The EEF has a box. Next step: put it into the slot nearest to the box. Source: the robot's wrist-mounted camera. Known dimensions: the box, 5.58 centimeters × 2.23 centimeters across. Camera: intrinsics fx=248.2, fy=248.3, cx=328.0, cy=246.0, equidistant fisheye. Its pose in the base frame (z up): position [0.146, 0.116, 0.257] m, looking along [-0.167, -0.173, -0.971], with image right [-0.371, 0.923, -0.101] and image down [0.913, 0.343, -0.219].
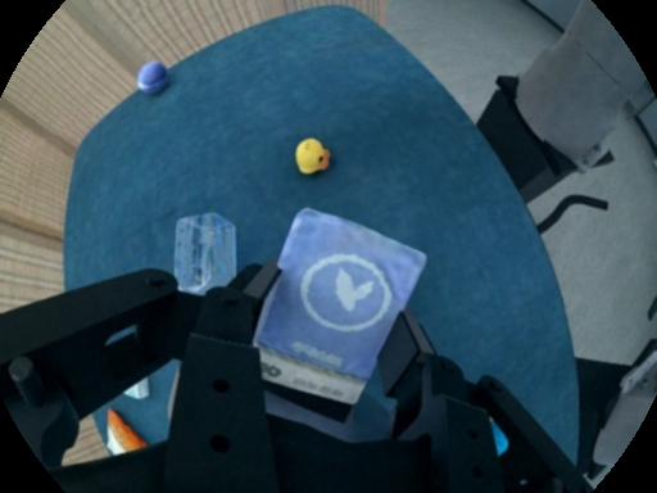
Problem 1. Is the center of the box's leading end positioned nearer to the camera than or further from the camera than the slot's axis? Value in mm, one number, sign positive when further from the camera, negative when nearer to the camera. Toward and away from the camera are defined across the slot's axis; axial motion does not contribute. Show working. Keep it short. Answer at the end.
Leading end at (300, 379), slot at (295, 391)
Gap along the axis ≈ 7.3 mm
Pushed straight in, it lands at (295, 391)
Its miss has a component of 0.4 px nearer to the camera
Scale that way ≈ 0.8 px/mm
Offset = 0.4 / 0.8 = 0.5 mm
Answer: -0.5
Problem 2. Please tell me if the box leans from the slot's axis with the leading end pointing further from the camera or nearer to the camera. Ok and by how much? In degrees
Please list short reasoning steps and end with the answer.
If it were straight, the box would be seen about 69° from end-on
It's seen about 53° from end-on
Its tail end leans 69 - 53 = 16° nearer to the camera, so its leading end points further from the camera
Answer: Further, 16 degrees
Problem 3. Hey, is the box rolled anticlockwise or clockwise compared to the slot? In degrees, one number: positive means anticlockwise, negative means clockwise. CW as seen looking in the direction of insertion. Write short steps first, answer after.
Across its leading end, its midline runs from (247, 360) to (351, 393)
Matched to the slot, that would run from (252, 354) to (351, 401)
So it's rolled about 14° anticlockwise
Answer: 14
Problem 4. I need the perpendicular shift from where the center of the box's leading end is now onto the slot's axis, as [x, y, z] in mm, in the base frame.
[0.0, 0.0, -0.4]
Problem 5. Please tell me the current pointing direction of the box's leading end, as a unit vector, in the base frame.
[0.96, -0.03, -0.27]
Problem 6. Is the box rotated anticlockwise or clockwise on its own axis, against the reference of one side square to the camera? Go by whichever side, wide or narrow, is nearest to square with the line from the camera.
Anticlockwise
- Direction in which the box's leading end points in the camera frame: [-0.36, 0.93, 0.10]
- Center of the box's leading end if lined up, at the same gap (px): (300, 379)
